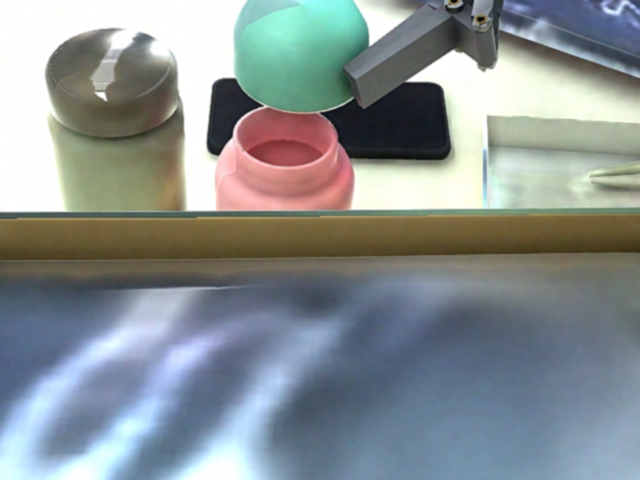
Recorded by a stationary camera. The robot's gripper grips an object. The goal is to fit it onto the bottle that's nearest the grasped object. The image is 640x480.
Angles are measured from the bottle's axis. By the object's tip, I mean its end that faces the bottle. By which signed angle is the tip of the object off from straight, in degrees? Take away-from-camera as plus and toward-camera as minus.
+4°
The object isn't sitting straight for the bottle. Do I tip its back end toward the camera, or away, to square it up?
Away
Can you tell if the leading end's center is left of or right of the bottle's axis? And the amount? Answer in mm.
right, 7 mm
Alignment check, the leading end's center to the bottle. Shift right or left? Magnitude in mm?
left, 7 mm
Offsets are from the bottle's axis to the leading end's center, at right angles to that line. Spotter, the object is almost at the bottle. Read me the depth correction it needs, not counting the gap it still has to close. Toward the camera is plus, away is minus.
+26 mm
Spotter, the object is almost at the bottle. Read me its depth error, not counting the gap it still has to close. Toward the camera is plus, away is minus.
-26 mm
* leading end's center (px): x=300, y=69
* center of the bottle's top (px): x=285, y=136
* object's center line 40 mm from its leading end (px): x=301, y=6
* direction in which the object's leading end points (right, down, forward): [-0.02, 0.69, 0.72]
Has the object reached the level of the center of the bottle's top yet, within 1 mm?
no
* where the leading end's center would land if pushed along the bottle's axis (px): x=299, y=107
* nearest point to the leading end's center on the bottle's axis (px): x=285, y=97
